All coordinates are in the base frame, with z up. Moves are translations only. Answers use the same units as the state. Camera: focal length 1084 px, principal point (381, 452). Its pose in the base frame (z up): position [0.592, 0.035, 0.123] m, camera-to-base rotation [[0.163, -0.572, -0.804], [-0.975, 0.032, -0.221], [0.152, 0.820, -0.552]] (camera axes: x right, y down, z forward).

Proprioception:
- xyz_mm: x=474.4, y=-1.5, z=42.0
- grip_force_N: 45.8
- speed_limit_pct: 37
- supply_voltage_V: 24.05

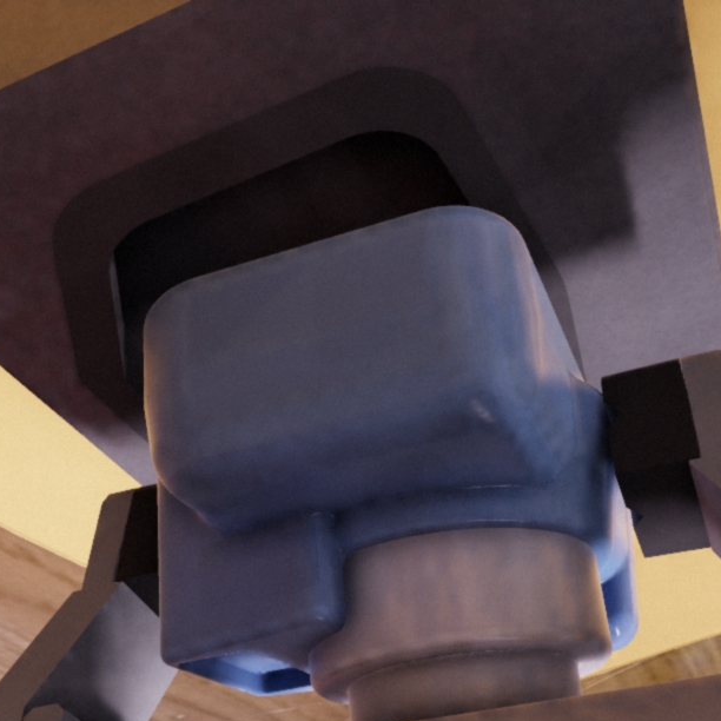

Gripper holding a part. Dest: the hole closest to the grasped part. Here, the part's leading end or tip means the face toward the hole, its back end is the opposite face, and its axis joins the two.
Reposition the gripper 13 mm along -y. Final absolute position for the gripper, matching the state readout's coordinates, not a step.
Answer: x=474.4, y=-14.5, z=42.0
